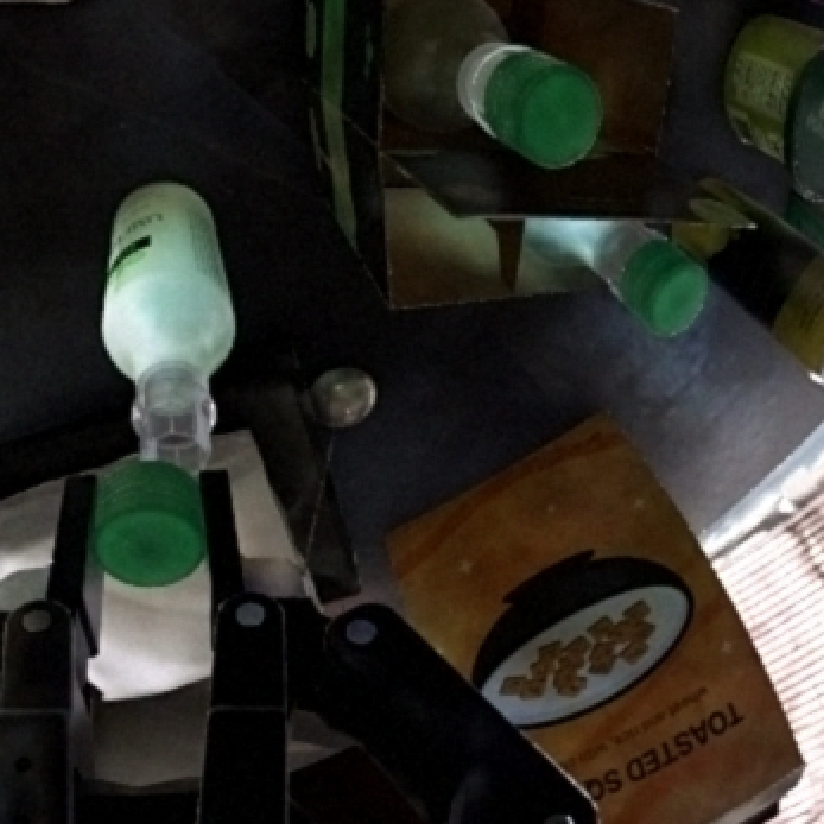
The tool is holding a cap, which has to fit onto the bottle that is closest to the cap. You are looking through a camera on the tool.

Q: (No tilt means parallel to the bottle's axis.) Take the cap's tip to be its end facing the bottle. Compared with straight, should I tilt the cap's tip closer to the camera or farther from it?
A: Closer to the camera.
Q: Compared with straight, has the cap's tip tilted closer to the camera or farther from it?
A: Farther from the camera.
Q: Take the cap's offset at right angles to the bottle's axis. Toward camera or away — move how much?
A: 12.9 mm away from the camera.
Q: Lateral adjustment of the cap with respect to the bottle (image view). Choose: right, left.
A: Right
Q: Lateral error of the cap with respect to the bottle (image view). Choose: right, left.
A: Left
